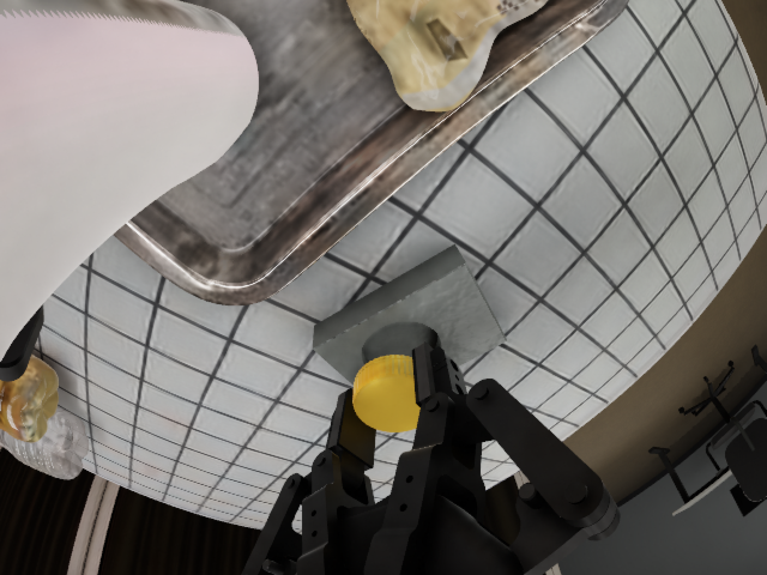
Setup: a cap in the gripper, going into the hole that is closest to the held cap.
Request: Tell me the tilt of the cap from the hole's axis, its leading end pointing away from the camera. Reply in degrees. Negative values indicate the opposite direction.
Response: 9.3
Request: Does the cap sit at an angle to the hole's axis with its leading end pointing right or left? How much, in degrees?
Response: Right, 5.5°
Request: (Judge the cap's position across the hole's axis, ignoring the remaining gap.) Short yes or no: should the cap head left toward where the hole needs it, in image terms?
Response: No
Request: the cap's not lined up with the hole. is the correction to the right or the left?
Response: to the right
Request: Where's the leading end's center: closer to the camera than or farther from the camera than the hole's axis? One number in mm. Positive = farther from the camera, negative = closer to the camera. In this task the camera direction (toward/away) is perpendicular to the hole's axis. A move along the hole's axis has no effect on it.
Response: 3.0
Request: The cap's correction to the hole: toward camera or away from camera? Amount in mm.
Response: Toward camera, 3.0 mm.
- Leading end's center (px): (395, 386)
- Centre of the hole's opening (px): (401, 352)
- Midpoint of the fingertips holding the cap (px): (393, 388)
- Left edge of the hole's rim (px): (362, 359)
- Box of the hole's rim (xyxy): [361, 321, 441, 379]
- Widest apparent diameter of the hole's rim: 81 px
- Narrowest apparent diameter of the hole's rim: 56 px
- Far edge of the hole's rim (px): (406, 378)
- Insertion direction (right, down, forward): [-0.10, -0.56, 0.82]
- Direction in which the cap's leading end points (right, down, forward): [0.02, -0.44, 0.90]
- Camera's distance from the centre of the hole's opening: 18.0 cm
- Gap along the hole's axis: 19.1 mm
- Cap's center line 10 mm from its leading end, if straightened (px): (397, 403)
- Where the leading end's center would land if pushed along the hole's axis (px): (390, 358)
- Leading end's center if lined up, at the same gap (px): (407, 380)
